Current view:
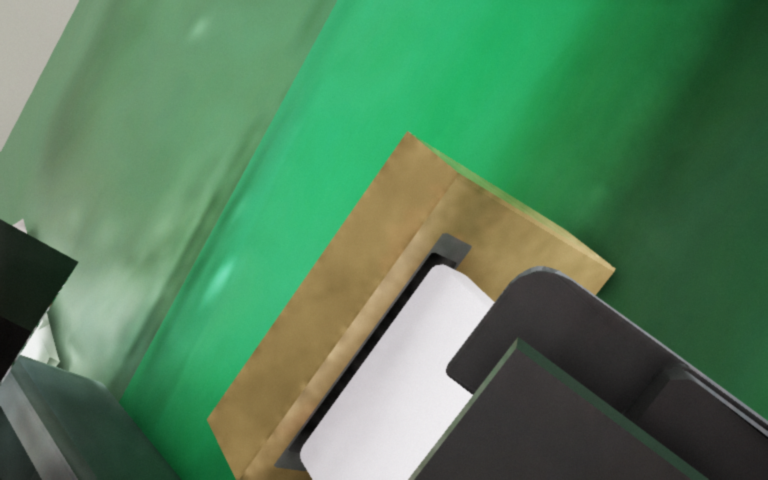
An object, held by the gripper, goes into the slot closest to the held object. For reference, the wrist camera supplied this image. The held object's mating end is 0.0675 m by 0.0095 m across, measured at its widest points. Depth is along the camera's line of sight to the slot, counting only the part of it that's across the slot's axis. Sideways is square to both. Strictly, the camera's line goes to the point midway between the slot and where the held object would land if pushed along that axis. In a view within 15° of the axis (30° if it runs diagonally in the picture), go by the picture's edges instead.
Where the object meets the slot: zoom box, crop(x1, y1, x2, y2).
crop(200, 50, 630, 480)
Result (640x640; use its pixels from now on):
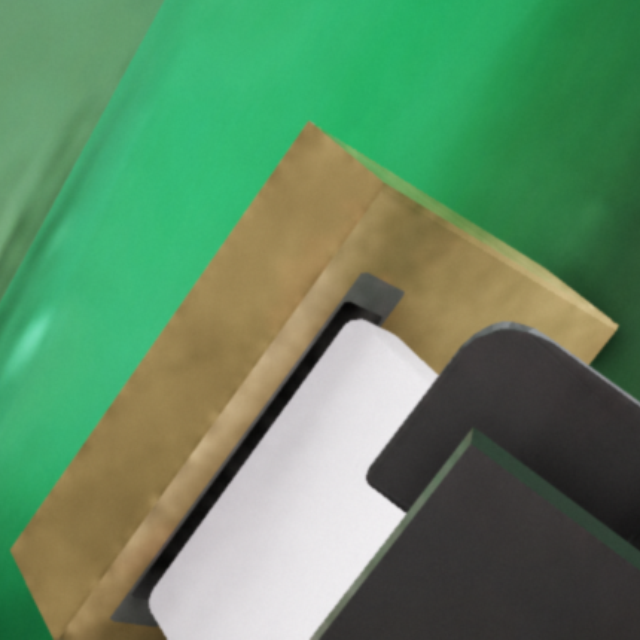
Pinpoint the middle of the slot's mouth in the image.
(254, 459)
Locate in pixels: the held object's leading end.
(261, 464)
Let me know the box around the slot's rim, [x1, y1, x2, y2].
[129, 299, 383, 603]
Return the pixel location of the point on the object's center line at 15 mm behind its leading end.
(304, 518)
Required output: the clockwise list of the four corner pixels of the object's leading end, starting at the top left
(350, 313), (382, 328), (180, 603), (144, 597)
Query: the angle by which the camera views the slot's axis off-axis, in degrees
51
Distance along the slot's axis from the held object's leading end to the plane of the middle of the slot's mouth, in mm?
0.7 mm
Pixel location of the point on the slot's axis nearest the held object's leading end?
(256, 461)
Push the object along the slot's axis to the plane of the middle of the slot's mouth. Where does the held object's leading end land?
(260, 462)
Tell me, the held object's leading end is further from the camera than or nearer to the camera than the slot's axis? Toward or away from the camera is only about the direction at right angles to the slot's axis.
further
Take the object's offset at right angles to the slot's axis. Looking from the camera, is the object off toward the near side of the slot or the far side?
Far side
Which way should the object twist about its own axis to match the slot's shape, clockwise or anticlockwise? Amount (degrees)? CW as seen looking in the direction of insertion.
0°
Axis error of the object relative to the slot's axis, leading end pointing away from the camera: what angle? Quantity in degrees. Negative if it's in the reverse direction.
0
